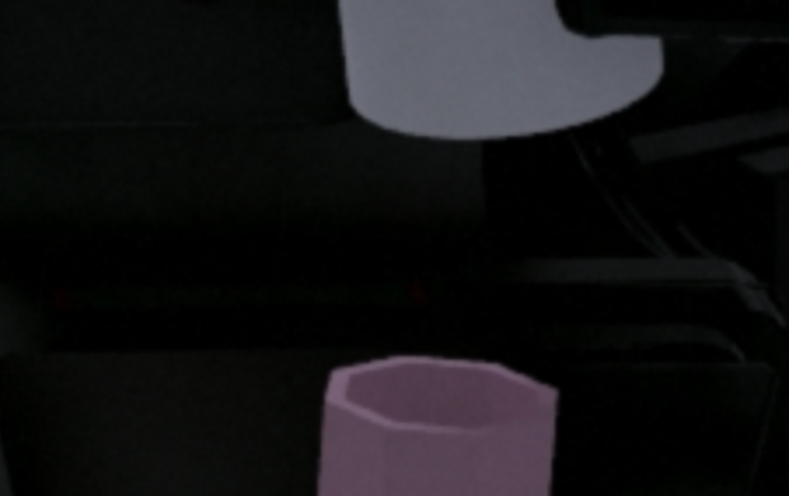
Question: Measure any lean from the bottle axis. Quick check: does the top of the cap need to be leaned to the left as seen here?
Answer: No.
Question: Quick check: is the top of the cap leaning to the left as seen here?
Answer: Yes.
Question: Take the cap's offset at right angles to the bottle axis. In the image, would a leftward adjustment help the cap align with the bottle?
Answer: Yes
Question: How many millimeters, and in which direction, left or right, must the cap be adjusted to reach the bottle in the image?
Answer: 2.7 mm, left
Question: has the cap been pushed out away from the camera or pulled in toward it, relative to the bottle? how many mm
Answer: pushed out away from the camera, 2.7 mm
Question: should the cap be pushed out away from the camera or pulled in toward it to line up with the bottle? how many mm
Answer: pulled in toward the camera, 2.7 mm
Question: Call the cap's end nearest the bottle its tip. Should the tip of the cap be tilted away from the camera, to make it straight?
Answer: No
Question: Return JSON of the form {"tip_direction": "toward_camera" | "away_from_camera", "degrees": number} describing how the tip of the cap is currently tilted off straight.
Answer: {"tip_direction": "away_from_camera", "degrees": 4.6}
